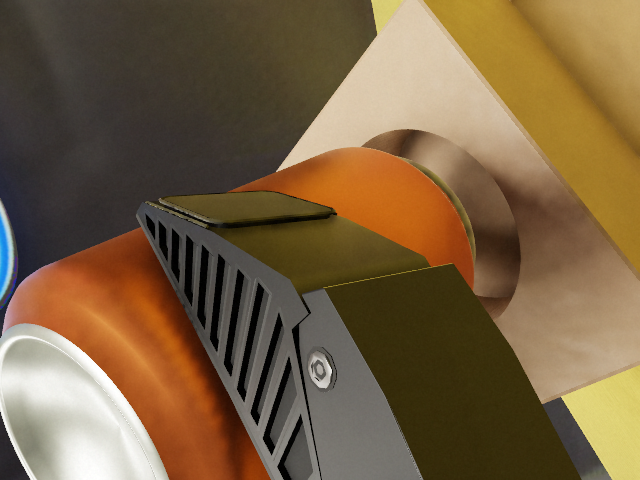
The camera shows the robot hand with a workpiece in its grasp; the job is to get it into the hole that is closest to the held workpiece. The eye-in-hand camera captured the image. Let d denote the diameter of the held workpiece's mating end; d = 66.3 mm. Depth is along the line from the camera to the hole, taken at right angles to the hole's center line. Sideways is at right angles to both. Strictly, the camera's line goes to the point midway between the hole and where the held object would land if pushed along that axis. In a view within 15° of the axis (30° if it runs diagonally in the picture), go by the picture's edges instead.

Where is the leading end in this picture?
(393, 239)
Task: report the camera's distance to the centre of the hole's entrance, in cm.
20.7 cm
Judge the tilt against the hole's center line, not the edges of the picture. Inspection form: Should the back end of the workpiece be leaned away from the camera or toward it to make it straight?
The back end should be leaned 8° away from the camera.
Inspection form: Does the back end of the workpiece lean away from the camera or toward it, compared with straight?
The back end leans 8° toward the camera.
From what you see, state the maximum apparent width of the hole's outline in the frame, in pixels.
221 px
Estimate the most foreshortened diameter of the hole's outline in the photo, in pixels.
167 px
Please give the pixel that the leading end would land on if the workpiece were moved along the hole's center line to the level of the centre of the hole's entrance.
(412, 229)
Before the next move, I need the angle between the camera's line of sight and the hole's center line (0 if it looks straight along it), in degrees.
42 degrees
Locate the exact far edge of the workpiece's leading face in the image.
(337, 272)
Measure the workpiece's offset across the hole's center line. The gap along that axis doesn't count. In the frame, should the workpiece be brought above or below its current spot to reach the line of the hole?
Below
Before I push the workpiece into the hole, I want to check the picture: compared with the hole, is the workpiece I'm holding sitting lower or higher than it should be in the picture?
higher
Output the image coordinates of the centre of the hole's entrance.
(418, 237)
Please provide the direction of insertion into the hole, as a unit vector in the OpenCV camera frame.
[0.68, -0.34, 0.65]
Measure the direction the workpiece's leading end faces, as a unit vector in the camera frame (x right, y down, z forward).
[0.57, -0.33, 0.75]
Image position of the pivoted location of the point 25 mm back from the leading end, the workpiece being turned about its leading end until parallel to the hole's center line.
(340, 269)
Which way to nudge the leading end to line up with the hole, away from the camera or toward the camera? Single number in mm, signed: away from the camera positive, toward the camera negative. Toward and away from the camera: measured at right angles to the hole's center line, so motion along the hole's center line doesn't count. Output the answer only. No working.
-0.7
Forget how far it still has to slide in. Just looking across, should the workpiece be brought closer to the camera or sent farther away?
closer
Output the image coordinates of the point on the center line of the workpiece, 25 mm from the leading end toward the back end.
(350, 269)
